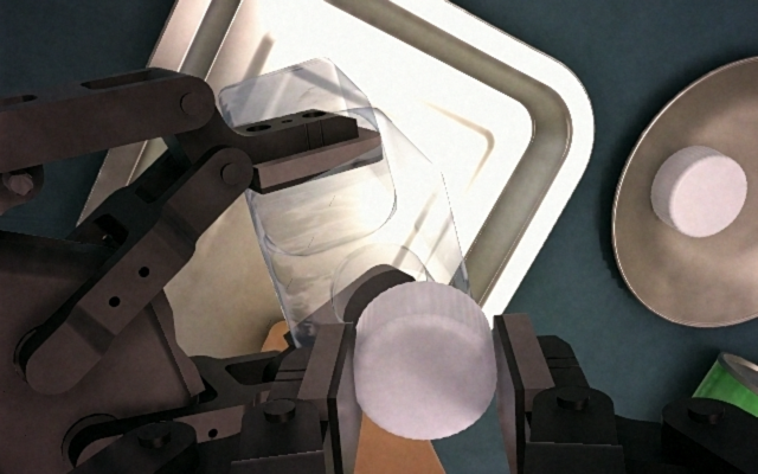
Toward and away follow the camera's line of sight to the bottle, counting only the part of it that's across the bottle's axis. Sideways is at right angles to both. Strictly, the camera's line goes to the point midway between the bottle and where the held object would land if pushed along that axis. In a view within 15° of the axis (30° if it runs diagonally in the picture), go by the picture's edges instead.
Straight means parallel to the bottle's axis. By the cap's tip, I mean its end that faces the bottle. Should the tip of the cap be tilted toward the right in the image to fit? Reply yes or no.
no
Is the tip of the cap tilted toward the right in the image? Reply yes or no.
yes
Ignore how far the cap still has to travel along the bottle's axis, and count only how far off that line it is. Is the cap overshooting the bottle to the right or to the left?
right
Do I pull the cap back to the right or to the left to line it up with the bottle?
left
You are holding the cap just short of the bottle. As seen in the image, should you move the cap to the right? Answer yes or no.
No
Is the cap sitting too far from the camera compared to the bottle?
Yes
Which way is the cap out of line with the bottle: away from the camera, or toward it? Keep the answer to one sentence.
It is out of line away from the camera.
